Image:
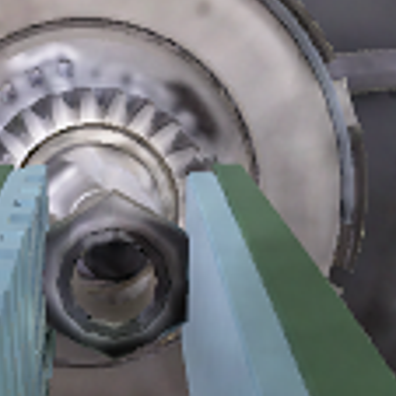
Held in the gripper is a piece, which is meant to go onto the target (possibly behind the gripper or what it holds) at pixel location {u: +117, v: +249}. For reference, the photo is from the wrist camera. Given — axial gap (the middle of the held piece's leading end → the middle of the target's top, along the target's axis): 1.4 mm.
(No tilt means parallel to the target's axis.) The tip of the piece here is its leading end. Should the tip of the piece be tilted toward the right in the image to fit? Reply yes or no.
no

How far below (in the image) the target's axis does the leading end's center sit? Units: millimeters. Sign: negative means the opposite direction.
2.0

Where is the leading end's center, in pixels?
(114, 267)

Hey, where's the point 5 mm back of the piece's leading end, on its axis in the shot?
(114, 276)

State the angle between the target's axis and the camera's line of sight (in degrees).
12

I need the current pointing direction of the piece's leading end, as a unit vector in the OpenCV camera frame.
[0.01, -0.21, 0.98]

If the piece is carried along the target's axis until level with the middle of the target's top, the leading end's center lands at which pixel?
(113, 265)

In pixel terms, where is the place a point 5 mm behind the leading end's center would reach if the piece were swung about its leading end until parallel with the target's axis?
(119, 276)
